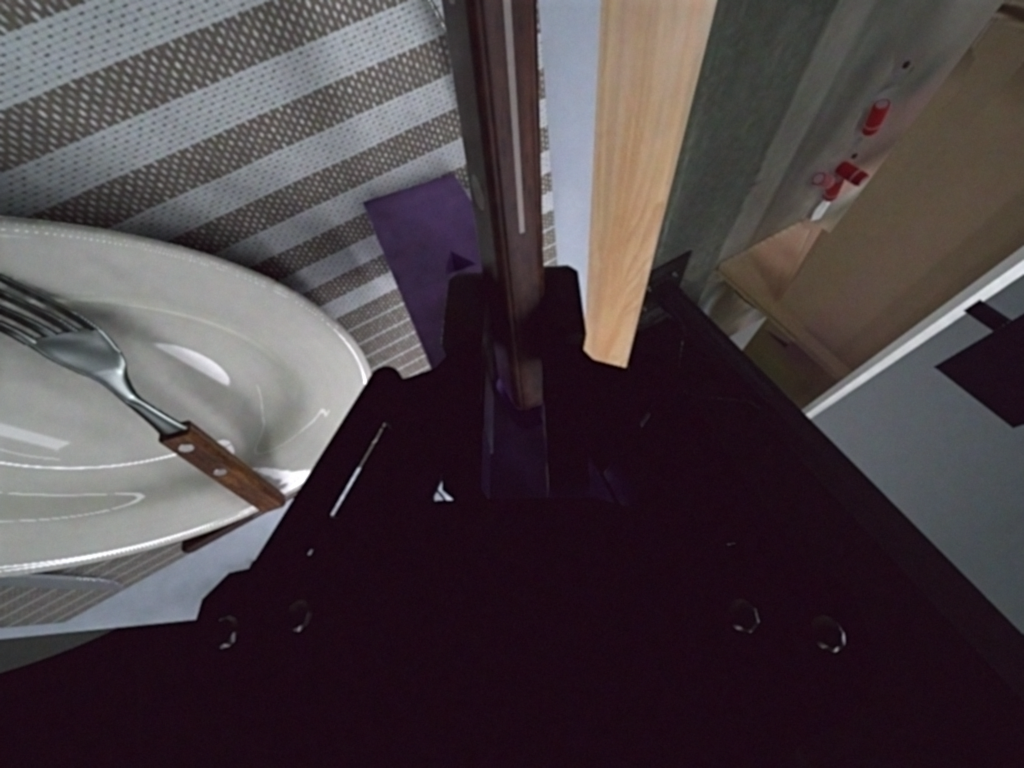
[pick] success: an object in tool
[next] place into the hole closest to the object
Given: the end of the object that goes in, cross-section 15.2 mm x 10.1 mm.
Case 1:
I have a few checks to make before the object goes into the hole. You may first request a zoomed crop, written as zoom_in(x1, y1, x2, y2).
zoom_in(410, 250, 650, 490)
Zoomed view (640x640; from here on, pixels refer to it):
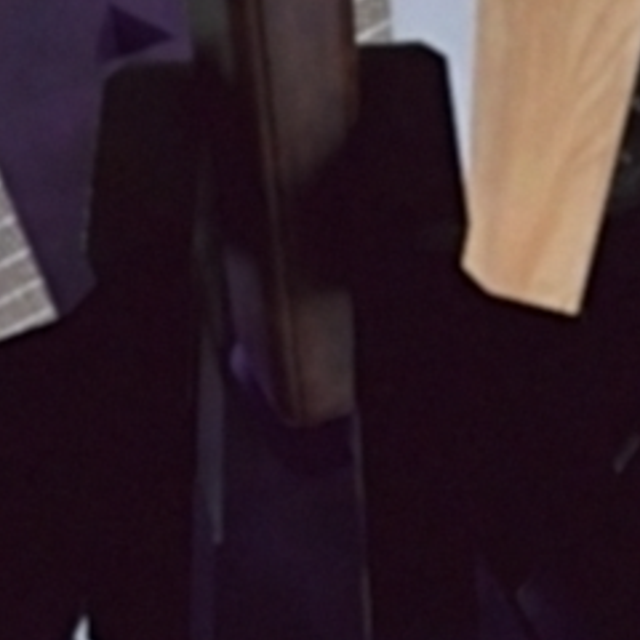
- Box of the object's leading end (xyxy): [248, 328, 355, 435]
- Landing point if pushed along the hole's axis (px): (301,390)
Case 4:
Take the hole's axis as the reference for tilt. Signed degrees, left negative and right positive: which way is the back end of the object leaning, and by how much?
-2°
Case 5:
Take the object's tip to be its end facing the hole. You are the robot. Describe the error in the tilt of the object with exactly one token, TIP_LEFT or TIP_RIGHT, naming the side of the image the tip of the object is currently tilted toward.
TIP_RIGHT
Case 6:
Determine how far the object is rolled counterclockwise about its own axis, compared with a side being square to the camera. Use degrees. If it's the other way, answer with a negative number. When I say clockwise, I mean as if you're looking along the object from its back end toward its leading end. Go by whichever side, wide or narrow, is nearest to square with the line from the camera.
21
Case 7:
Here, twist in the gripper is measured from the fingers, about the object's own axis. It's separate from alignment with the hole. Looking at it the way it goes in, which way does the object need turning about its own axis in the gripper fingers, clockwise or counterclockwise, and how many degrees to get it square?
24° clockwise
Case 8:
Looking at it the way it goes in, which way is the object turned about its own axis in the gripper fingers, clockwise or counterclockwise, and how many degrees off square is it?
24° counterclockwise
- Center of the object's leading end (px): (300,379)
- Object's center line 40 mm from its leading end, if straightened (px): (289,129)
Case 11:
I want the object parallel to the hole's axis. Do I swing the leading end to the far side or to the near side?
Far side
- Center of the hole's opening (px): (315,387)
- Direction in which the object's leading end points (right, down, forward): [0.07, 0.61, 0.79]
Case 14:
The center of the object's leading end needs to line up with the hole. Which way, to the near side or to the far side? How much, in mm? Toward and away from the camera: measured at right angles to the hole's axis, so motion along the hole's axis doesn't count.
Far side, 0.3 mm
